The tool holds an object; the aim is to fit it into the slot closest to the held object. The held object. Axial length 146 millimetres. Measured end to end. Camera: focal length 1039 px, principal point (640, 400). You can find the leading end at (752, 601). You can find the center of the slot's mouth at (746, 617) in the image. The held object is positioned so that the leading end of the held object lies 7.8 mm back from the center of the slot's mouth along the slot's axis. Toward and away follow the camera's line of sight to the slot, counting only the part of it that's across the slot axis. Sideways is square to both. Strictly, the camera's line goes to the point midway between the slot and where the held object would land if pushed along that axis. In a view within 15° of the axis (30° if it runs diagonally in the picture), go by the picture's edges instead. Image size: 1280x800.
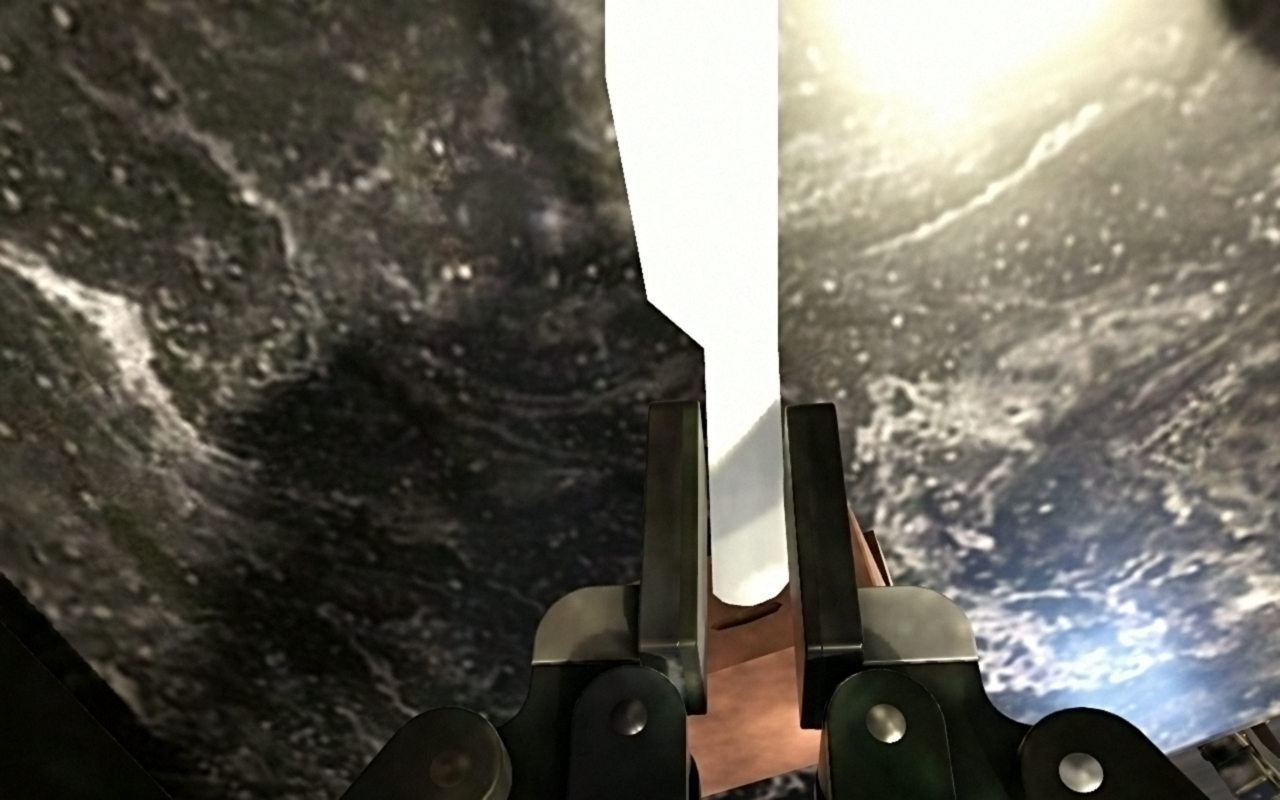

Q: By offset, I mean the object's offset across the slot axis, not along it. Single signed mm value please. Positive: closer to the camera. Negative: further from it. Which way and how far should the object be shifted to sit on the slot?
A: -3.5

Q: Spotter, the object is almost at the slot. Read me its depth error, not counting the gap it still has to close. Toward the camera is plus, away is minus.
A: +3.5 mm

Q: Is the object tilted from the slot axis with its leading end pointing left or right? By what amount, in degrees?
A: Left, 12 degrees

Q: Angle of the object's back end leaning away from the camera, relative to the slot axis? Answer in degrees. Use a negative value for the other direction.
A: -12

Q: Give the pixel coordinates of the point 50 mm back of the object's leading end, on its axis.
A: (737, 432)

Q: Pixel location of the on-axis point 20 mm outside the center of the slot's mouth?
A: (708, 557)

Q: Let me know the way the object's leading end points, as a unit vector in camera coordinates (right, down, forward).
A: [0.13, 0.61, 0.78]

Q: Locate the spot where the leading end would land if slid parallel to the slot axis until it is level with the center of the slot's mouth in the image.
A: (766, 623)
